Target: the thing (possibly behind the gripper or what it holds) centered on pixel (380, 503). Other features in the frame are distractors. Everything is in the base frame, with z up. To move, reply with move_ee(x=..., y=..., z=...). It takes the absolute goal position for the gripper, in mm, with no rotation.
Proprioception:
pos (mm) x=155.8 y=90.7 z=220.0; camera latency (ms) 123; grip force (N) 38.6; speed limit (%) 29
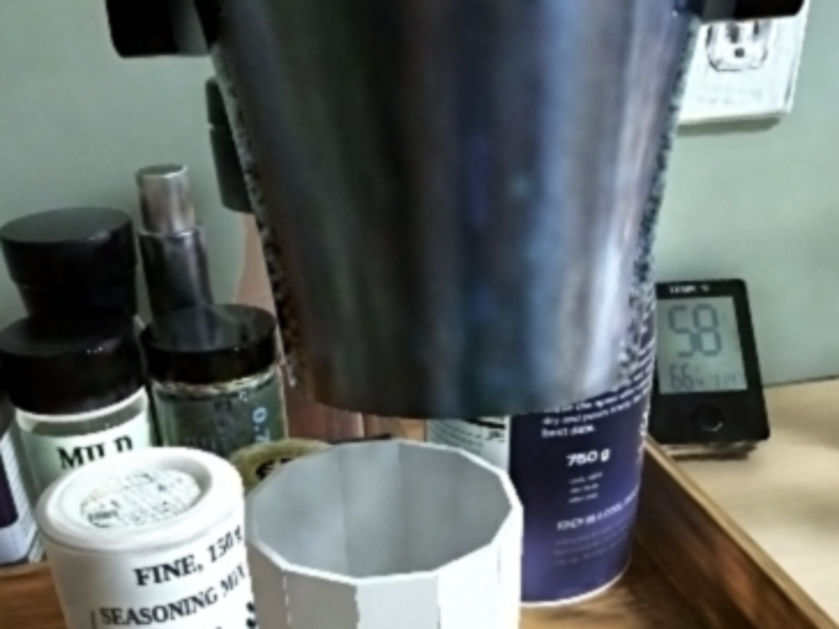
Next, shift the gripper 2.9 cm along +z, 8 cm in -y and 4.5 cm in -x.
move_ee(x=110.8, y=10.7, z=249.0)
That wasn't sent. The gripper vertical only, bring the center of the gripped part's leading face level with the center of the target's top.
move_ee(x=155.8, y=90.7, z=198.6)
